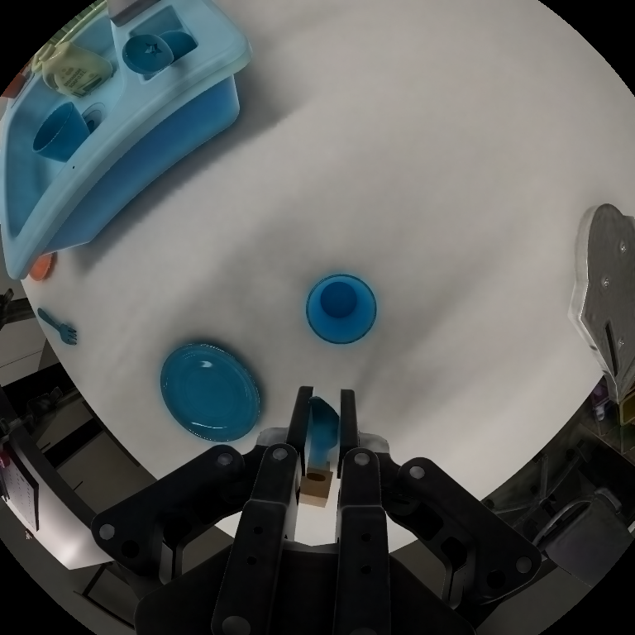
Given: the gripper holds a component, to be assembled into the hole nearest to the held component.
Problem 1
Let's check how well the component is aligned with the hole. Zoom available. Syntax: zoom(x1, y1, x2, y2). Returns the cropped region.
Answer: zoom(270, 410, 370, 510)
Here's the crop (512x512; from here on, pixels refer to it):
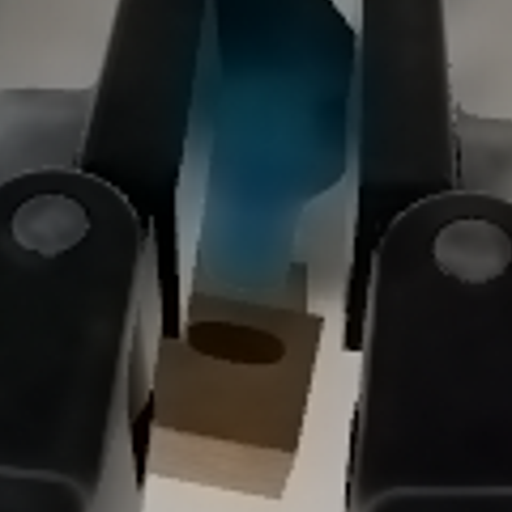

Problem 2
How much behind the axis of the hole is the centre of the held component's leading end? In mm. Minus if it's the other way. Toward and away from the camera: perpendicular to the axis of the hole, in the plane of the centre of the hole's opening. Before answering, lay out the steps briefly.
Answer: Leading end at (243, 284), hole at (235, 343)
Gap along the axis ≈ 1.8 mm
Pushed straight in, it lands at (243, 288)
Its miss has a component of 55.5 px away from the viewer
Scale that way ≈ 6.32 px/mm
Offset = 55.5 / 6.32 = 8.8 mm
=> +8.8

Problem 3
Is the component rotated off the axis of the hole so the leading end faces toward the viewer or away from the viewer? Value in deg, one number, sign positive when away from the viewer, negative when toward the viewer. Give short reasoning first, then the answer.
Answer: Leading end at (243, 284)
50 mm back along its center line: (258, 173)
If it were straight, that would be at (254, 153)
The difference has a component of 19.4 px toward the viewer
At about 7.89 px/mm, that's 19.4 / 7.89 = 2.5 mm
Its back end leans asin(2.5 / 50) = 3° that way, so its leading end points away from the viewer
=> +3

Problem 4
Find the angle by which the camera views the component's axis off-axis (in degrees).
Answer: 15°

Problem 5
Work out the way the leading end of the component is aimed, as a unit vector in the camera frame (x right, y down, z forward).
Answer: [-0.03, 0.73, 0.68]

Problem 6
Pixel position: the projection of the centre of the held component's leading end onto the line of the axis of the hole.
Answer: (235, 340)
